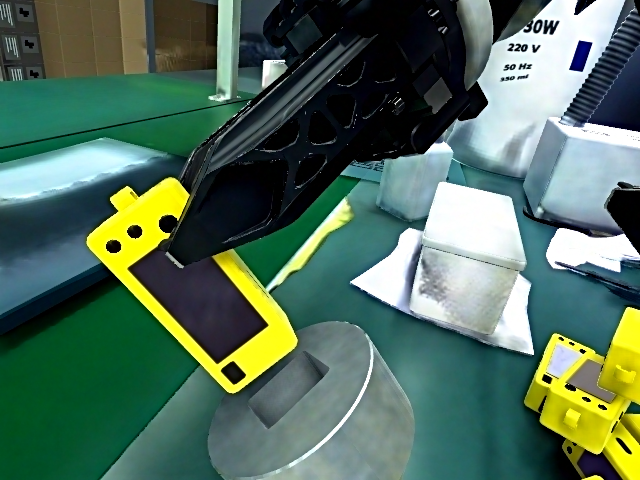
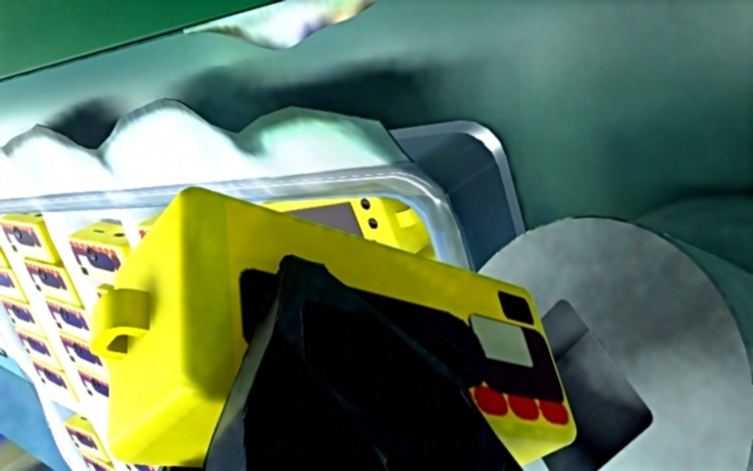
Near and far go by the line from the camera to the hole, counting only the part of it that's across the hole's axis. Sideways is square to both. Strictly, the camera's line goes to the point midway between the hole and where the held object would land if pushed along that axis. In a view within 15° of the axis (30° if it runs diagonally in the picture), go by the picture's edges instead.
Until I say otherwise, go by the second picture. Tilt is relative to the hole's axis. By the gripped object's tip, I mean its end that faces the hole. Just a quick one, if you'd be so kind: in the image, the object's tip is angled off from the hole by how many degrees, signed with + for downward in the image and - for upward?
+2°
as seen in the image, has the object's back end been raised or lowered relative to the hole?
it's been raised.
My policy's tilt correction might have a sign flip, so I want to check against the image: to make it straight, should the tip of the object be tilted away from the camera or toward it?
The tip should be tilted away from the camera.
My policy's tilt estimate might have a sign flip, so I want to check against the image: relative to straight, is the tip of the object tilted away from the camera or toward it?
The tip is tilted toward the camera.
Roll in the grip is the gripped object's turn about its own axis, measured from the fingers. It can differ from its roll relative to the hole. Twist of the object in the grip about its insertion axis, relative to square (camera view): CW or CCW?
CW
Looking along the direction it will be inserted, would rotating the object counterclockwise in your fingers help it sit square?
Yes
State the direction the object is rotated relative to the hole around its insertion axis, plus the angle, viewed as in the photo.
clockwise, 15°
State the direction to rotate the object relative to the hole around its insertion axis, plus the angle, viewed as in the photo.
counterclockwise, 15°
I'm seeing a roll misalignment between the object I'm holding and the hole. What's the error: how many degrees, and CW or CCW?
15° CW
